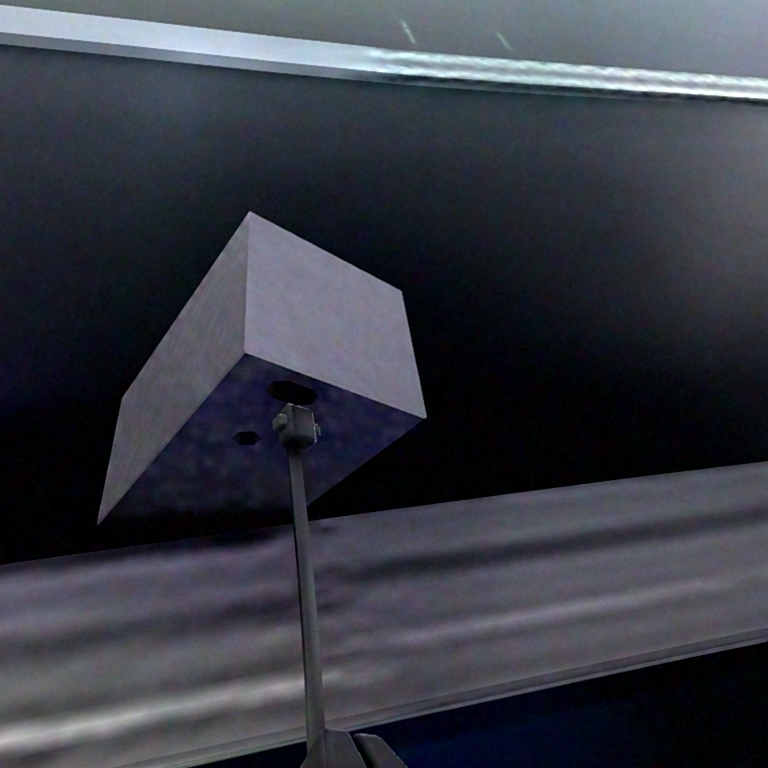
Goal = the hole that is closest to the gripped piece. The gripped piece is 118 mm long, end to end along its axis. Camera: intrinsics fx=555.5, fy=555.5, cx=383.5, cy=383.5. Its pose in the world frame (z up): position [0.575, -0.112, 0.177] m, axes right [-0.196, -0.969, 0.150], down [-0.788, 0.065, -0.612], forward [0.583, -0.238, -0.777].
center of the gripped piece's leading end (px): [294, 410]
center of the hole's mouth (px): [291, 393]
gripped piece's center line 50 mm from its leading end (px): [308, 639]
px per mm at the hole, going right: 4.3
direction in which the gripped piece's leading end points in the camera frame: [-0.15, -0.75, 0.65]
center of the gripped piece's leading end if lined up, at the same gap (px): [292, 414]
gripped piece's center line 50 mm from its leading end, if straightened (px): [301, 645]
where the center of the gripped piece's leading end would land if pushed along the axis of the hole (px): [294, 390]
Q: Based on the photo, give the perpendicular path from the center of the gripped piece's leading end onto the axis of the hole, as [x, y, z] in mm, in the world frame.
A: [0.0, 0.5, -1.4]
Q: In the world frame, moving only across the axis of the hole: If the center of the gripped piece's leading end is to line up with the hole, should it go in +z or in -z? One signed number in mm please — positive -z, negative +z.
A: +1.4
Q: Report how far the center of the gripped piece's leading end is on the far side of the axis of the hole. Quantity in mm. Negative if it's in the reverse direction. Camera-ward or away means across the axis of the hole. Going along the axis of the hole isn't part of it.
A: -1.4
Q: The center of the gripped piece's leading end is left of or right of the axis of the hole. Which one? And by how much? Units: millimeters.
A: right, 0.6 mm
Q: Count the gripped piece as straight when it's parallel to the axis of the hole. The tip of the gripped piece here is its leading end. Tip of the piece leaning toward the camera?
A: No
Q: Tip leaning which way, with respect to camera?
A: Away from the camera.
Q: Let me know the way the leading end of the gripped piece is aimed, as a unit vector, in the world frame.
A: [1.00, -0.06, -0.07]
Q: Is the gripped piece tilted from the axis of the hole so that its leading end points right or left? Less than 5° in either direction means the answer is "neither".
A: neither
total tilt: 4°
